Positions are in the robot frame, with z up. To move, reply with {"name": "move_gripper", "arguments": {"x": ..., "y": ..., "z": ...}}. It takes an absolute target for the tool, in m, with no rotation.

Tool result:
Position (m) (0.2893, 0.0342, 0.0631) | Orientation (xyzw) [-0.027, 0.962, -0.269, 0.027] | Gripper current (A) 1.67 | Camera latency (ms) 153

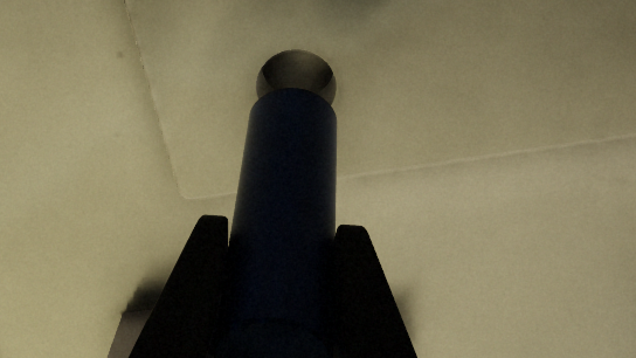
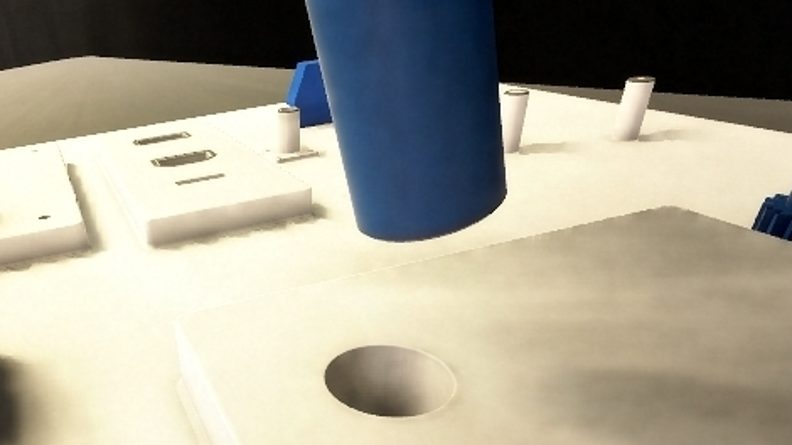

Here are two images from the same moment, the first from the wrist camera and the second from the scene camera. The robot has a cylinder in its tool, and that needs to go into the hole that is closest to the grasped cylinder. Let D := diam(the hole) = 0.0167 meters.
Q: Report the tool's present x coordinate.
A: 0.2893
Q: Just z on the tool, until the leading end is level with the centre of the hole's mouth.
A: {"name": "move_gripper", "arguments": {"x": 0.2893, "y": 0.0342, "z": 0.0400}}
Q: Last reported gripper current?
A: 1.67 A
